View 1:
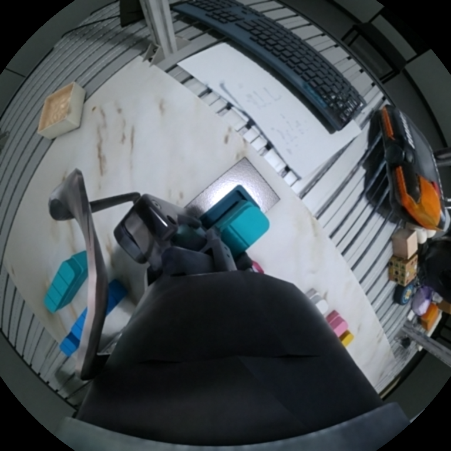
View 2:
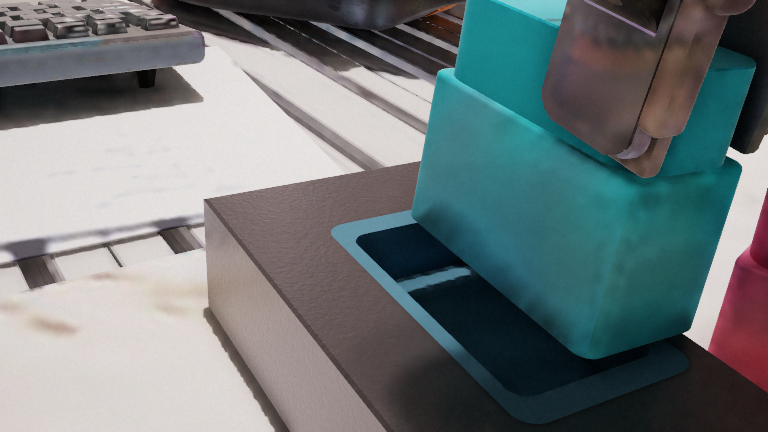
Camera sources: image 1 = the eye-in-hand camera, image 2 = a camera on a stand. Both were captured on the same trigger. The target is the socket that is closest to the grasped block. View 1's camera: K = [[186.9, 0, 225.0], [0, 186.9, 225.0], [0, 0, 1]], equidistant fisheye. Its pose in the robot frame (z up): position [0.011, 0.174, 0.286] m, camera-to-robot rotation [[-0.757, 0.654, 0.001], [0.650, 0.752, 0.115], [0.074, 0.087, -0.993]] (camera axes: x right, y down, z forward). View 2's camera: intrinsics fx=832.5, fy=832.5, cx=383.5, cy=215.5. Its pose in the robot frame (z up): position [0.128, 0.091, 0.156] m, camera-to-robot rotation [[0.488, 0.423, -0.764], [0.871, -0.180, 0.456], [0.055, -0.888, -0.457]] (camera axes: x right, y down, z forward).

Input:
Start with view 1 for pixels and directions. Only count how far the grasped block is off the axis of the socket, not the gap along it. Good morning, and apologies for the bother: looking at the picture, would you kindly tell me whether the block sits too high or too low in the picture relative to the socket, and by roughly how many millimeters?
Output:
Too low, by 10.2 mm
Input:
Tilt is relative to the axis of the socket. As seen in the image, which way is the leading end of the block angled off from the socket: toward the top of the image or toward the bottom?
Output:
top
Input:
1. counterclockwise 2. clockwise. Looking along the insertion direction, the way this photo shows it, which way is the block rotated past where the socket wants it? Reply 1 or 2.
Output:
1
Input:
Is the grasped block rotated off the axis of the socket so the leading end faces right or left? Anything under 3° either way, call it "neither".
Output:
neither
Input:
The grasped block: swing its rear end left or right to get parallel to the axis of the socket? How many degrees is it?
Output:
left, 1°
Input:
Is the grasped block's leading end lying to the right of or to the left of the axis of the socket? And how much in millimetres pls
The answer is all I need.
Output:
right, 6.3 mm
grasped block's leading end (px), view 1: x=231, y=226
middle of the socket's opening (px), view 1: x=226, y=217
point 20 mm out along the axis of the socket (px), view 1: x=227, y=218
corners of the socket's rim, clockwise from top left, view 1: x=195, y=224, x=237, y=188, x=256, y=211, x=215, y=246
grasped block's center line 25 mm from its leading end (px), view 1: x=234, y=230
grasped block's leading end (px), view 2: x=539, y=266
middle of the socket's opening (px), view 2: x=490, y=288
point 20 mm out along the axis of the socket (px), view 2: x=501, y=209
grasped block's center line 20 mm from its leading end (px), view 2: x=559, y=186
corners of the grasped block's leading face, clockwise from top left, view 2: x=404, y=212, x=507, y=196, x=698, y=329, x=584, y=364
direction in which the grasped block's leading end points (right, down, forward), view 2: [-0.13, 0.89, 0.45]
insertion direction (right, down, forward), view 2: [-0.06, 0.89, 0.46]
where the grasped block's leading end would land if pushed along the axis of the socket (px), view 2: x=537, y=281
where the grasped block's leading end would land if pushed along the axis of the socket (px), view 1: x=231, y=226
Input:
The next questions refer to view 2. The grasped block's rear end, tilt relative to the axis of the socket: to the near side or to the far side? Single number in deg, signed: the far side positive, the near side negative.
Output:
1
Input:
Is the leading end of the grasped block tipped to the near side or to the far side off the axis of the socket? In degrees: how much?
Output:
near side, 1°
